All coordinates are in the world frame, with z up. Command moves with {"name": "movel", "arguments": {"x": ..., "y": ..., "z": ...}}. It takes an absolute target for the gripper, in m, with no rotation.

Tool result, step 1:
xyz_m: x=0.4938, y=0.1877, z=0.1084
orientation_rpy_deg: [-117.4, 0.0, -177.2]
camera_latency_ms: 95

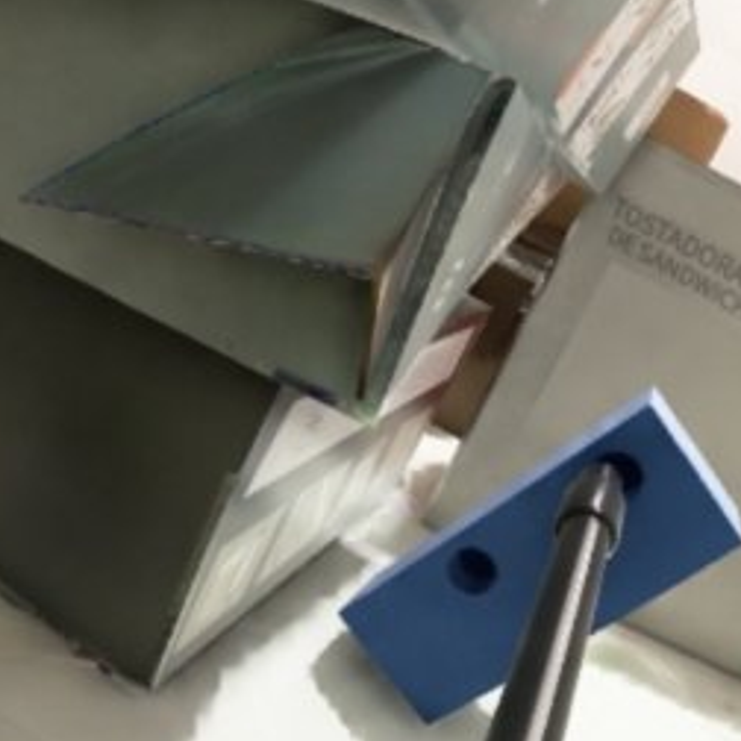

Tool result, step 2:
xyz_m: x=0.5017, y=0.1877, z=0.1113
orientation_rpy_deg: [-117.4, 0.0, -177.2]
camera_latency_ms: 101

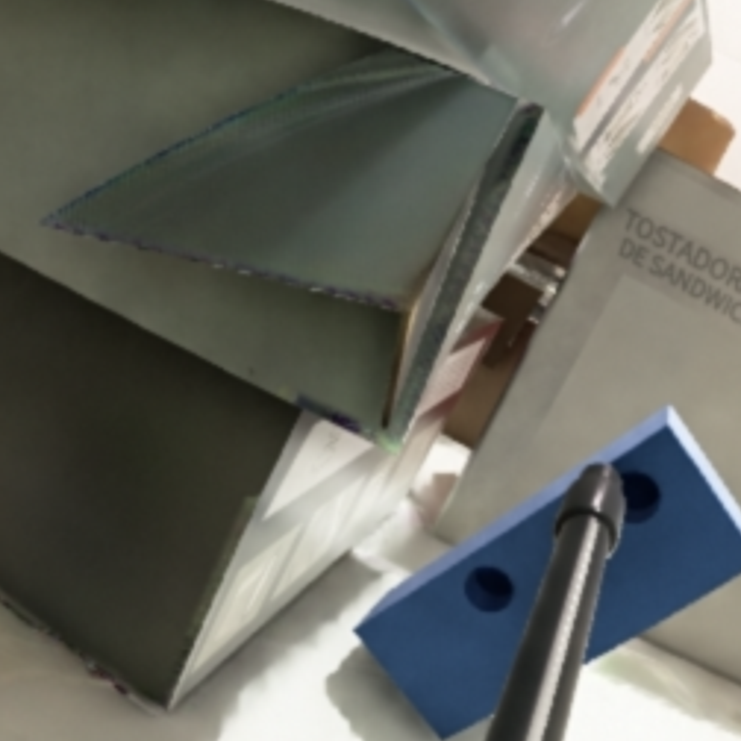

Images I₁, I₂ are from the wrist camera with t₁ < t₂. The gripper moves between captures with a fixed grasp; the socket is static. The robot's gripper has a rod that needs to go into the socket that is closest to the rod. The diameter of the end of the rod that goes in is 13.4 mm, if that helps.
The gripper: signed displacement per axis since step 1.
x=0.0079, y=0.0000, z=0.0029
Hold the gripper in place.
{"name": "movel", "arguments": {"x": 0.5017, "y": 0.1877, "z": 0.1113}}
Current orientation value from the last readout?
[-117.4, 0.0, -177.2]
